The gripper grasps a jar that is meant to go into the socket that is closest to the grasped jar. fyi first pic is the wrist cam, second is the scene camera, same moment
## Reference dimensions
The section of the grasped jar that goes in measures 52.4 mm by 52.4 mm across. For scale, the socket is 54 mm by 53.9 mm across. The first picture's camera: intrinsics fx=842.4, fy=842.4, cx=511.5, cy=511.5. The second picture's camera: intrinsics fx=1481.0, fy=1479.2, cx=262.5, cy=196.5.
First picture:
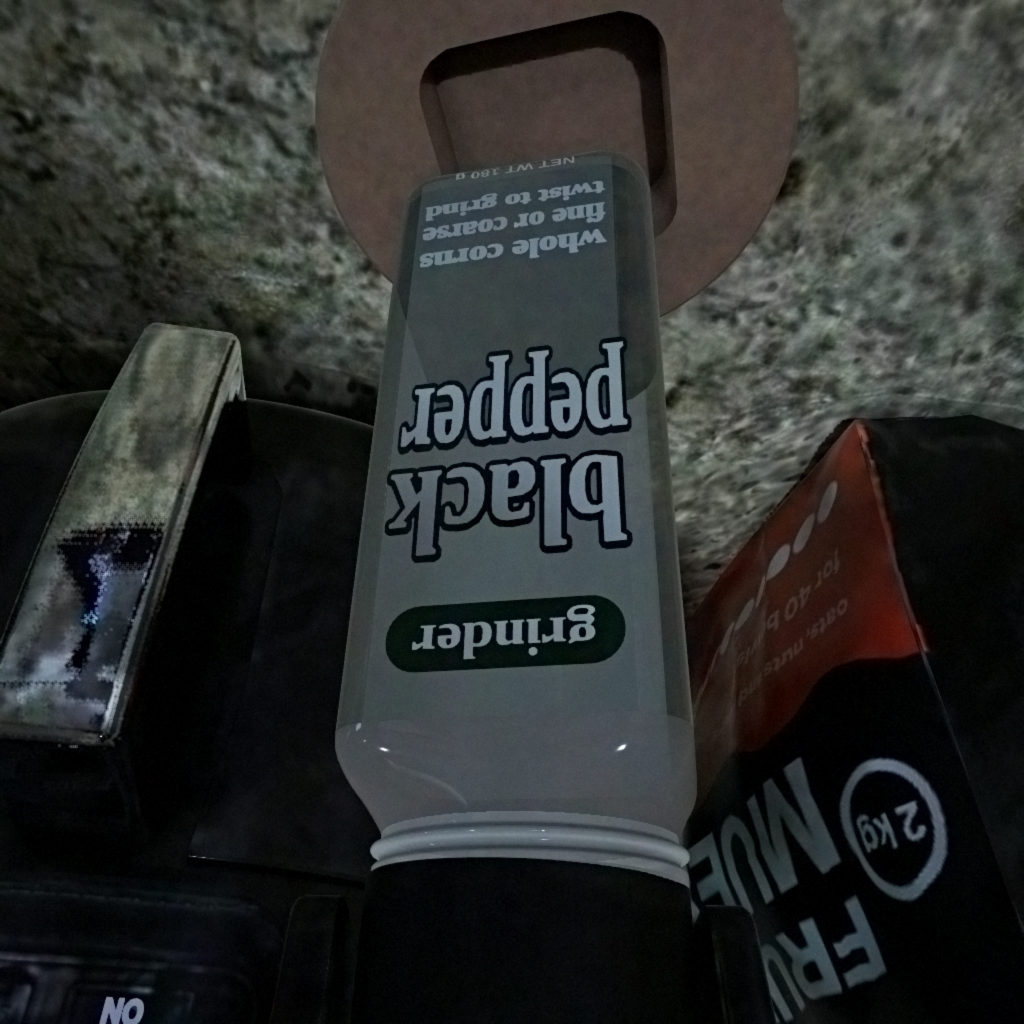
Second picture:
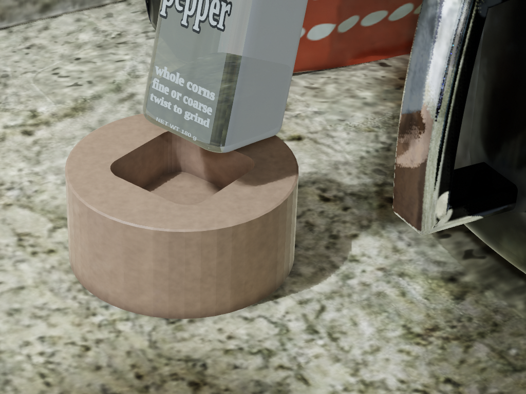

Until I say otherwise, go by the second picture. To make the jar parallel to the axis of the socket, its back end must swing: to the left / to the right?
Left

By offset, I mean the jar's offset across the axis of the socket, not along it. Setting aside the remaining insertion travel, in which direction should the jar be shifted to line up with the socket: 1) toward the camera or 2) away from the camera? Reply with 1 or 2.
1

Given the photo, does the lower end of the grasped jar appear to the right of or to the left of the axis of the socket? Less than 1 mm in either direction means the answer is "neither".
Right

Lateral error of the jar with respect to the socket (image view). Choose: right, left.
Right

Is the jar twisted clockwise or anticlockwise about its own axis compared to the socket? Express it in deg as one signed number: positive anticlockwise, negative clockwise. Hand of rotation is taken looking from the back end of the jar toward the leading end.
-0.9

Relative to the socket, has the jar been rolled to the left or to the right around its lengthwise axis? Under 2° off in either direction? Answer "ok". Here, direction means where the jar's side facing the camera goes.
ok

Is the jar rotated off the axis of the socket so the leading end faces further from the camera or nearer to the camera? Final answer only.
Nearer
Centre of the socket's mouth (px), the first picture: x=554, y=154
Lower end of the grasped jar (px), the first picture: x=539, y=250
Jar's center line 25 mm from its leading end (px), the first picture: x=538, y=332
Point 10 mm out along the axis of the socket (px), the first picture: x=555, y=175
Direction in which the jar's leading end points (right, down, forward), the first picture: [0.03, -0.86, 0.51]
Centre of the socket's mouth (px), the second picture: x=182, y=165
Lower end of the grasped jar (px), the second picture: x=210, y=126
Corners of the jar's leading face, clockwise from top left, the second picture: x=136, y=118, x=203, y=97, x=282, y=135, x=217, y=158
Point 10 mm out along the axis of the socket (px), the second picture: x=182, y=147
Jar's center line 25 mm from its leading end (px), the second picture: x=219, y=77
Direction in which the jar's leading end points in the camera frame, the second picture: [-0.18, 0.89, 0.43]
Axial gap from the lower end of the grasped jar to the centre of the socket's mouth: 17.9 mm
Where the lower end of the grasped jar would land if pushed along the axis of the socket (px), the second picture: x=209, y=159
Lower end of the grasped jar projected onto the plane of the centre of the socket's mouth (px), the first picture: x=539, y=209

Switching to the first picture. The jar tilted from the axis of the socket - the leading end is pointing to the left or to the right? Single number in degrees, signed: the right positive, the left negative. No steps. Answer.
1.0

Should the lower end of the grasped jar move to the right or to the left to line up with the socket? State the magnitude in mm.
3.9 mm right
